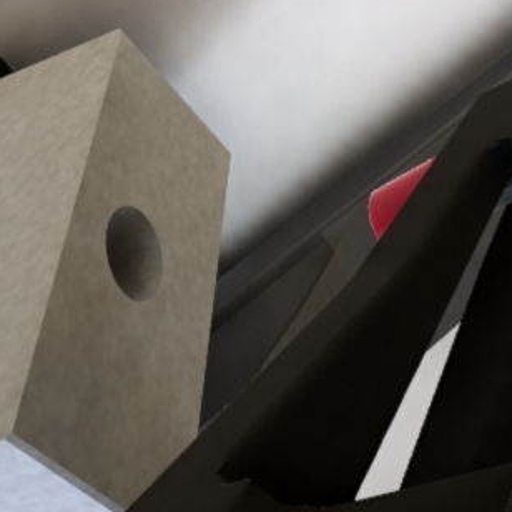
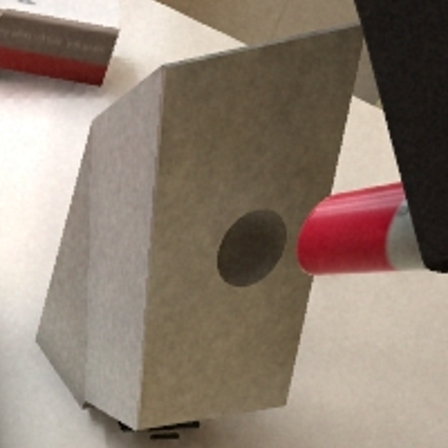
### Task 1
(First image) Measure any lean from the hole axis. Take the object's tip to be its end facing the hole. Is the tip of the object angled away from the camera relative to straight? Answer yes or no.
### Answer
yes

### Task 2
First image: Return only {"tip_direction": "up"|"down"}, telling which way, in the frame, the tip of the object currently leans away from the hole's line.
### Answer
{"tip_direction": "down"}

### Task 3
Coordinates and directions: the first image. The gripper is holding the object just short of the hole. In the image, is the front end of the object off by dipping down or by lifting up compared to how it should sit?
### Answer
down

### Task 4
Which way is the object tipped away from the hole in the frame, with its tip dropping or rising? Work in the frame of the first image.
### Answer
dropping

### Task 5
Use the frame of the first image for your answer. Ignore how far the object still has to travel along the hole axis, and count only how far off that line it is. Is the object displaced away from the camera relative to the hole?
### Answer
Yes

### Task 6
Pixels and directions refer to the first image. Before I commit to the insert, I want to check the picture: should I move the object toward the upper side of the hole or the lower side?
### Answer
Move it toward the upper side in the picture.

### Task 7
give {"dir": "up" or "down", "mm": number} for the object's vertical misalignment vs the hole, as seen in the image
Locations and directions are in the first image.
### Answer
{"dir": "down", "mm": 8.6}

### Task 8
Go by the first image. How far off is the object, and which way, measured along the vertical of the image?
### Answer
8.6 mm toward the bottom
